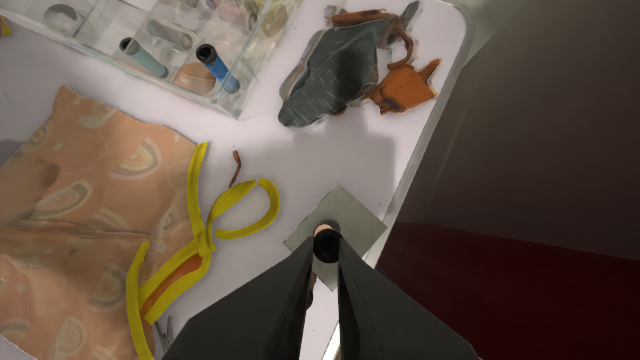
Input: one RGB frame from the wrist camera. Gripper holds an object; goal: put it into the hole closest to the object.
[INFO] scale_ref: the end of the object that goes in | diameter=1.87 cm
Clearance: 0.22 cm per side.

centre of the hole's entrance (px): [328, 232]
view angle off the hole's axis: 6 degrees
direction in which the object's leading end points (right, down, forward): [0.00, 0.18, 0.98]
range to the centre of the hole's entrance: 17.4 cm

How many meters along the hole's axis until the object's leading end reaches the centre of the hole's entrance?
Hard to tell from nearly end-on: roughly 0.0000 to 0.0180 m. A look from the side would help.
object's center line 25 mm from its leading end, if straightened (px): [323, 238]
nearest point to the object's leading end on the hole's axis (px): [328, 233]
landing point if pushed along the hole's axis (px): [324, 233]

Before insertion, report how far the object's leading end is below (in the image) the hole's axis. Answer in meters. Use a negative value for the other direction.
+0.0008
